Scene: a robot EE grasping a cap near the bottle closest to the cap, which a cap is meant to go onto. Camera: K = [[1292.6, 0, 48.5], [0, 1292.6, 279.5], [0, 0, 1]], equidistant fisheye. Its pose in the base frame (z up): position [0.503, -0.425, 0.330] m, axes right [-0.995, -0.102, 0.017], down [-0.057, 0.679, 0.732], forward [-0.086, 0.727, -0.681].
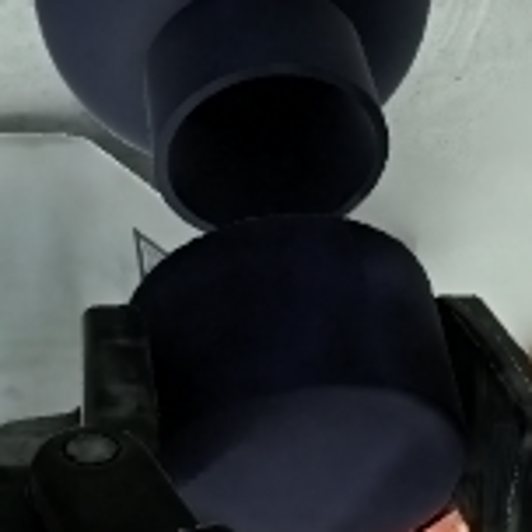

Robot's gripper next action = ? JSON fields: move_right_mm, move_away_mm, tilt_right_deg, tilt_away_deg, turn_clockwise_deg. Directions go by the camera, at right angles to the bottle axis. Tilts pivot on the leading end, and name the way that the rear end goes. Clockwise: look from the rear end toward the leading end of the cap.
{"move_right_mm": 3.6, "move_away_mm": -0.1, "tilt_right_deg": 1, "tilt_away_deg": -1, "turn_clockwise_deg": 0}
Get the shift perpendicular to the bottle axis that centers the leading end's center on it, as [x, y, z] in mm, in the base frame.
[-3.3, -1.4, 0.0]
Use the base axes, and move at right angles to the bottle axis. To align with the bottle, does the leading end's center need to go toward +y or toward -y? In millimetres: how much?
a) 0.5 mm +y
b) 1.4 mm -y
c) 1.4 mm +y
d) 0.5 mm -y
b
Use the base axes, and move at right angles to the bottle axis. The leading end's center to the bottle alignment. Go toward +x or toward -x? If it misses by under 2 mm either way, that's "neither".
-x
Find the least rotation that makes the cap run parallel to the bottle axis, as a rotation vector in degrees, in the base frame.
[1, 0, 0]
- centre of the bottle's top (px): (272, 158)
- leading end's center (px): (278, 318)
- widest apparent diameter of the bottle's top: 237 px
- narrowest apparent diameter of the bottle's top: 174 px
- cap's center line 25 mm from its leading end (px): (302, 473)
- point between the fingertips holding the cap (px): (281, 361)
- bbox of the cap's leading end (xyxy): [123, 209, 430, 409]
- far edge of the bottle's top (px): (287, 240)
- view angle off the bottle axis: 43 deg
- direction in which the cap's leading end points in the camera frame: [-0.01, -0.75, 0.66]
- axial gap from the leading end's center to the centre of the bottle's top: 31.3 mm
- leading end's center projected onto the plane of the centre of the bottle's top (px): (249, 163)
